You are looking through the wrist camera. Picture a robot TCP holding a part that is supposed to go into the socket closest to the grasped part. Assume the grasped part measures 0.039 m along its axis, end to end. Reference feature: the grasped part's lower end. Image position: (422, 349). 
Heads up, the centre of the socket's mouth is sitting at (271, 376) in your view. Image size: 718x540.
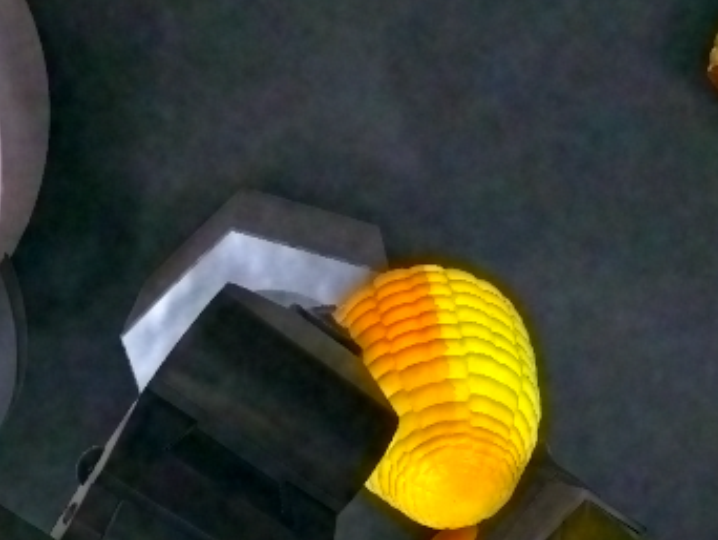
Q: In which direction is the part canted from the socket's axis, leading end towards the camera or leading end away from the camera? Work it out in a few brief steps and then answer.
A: Leading end at (422, 349)
30 mm back along its center line: (450, 458)
If it were straight, that would be at (445, 428)
The difference has a component of 31.7 px away from the camera
At about 5.68 px/mm, that's 31.7 / 5.68 = 5.6 mm
Its back end leans asin(5.6 / 30) = 11° that way, so its leading end points towards the camera
So: Towards
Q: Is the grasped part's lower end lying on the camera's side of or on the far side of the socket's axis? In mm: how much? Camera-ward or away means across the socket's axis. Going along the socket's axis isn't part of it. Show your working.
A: Leading end at (422, 349), socket at (271, 376)
Gap along the axis ≈ 21.4 mm
Pushed straight in, it lands at (410, 306)
Its miss has a component of 57.9 px towards the camera
Scale that way ≈ 4.55 px/mm
Offset = 57.9 / 4.55 = 12.7 mm
So: Camera's side, 12.7 mm
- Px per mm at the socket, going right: 4.8
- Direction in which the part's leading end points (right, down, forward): [-0.18, -0.63, 0.75]
